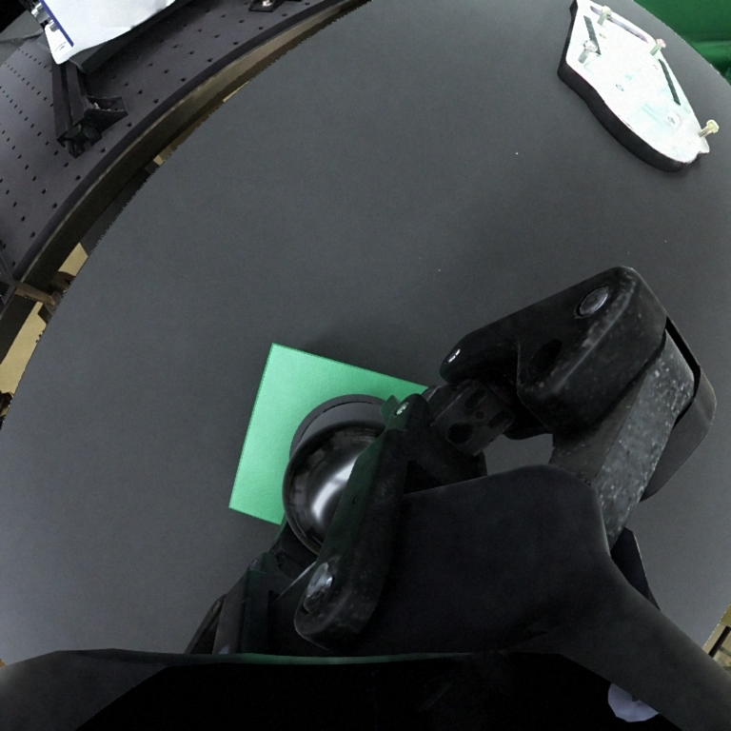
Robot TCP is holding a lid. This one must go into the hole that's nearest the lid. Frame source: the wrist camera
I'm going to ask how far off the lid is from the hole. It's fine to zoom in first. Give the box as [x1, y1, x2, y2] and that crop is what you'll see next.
[230, 310, 480, 560]
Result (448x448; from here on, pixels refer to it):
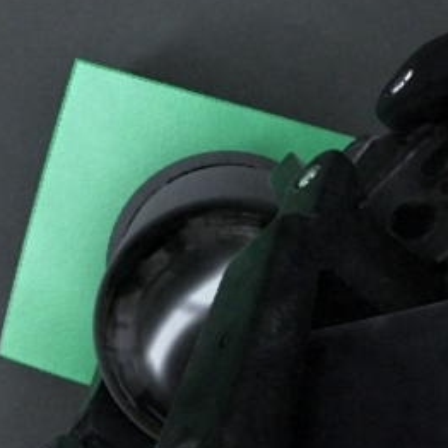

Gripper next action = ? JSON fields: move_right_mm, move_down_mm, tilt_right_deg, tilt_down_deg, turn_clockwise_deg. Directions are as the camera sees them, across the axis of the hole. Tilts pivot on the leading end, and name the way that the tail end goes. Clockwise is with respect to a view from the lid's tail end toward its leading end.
{"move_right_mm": -0.9, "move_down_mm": 0.2, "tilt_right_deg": 1, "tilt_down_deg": -8, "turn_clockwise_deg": 0}

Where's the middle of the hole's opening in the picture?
(226, 272)

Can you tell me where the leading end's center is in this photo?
(230, 275)

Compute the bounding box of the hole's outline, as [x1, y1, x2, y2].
[118, 163, 335, 375]

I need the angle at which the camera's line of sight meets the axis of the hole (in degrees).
10

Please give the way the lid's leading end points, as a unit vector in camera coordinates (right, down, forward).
[-0.02, -0.05, 1.00]

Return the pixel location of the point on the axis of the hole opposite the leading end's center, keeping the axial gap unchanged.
(227, 275)

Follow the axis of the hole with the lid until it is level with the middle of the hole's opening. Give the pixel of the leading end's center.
(230, 271)
